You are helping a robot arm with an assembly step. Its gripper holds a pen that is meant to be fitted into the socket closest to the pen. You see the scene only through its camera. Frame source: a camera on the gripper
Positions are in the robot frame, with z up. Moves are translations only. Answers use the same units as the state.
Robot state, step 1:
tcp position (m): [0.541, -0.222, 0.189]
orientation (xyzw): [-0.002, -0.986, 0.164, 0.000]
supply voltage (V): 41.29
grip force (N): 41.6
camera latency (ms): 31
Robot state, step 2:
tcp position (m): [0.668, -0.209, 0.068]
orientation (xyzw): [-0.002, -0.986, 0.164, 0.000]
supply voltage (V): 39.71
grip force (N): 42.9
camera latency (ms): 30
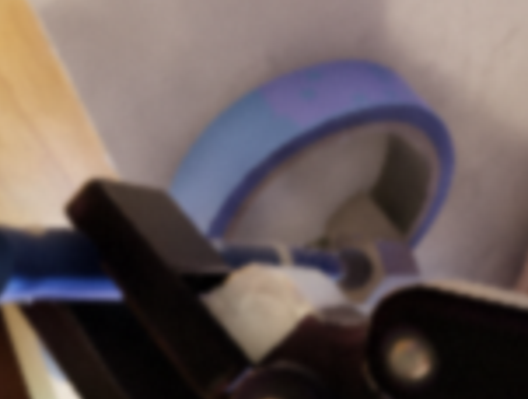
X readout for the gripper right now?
0.668 m
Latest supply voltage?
39.71 V
